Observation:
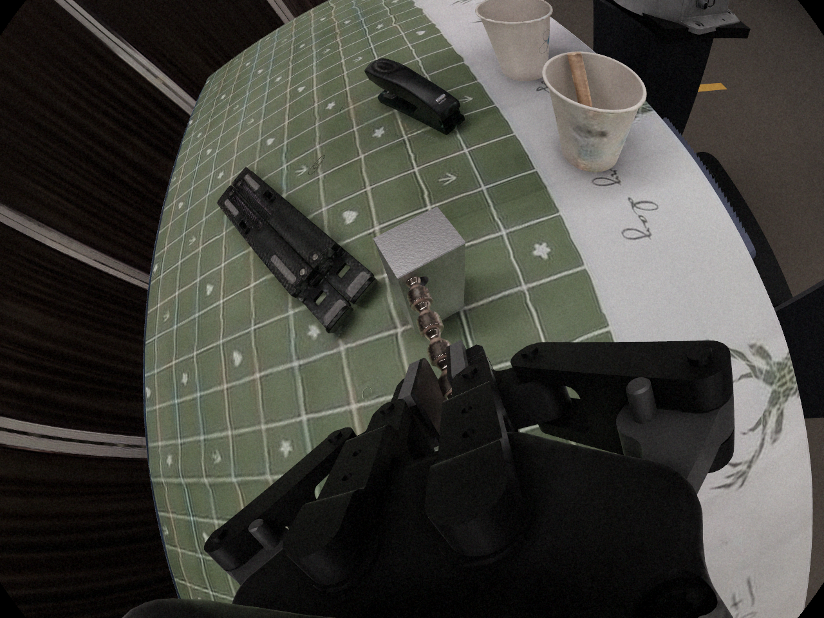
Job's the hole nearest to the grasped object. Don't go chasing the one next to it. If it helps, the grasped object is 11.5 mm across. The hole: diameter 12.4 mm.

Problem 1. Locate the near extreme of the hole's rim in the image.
(415,279)
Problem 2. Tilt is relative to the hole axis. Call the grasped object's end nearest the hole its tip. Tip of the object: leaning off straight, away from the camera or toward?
Away
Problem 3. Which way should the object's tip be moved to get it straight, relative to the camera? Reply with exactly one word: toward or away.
toward
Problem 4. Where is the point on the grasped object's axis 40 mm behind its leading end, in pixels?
(438,346)
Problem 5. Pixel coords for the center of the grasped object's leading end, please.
(412,280)
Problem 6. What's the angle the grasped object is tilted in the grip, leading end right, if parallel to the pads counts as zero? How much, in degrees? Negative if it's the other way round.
0.0
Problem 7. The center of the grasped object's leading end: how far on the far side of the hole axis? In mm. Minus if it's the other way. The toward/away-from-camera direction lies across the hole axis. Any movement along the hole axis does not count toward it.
-9.2
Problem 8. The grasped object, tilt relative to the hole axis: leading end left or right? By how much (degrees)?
right, 8.7°
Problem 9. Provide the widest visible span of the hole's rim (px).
23 px
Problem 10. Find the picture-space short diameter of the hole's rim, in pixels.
10 px
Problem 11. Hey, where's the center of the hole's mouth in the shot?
(418,284)
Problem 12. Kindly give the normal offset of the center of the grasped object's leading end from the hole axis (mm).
9.4 mm
